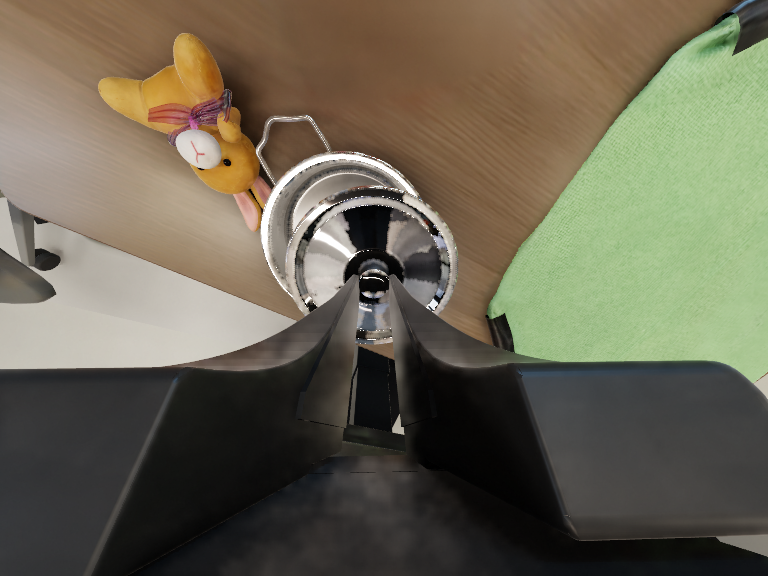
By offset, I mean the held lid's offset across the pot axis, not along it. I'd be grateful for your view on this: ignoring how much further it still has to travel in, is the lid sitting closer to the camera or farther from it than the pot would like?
farther
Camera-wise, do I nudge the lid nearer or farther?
nearer
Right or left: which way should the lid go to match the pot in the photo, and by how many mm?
Left, 17.3 mm
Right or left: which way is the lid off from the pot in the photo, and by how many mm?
Right, 17.3 mm
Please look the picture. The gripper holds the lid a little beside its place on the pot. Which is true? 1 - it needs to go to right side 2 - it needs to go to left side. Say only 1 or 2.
2
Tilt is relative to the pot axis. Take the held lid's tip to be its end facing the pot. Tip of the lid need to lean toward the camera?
No
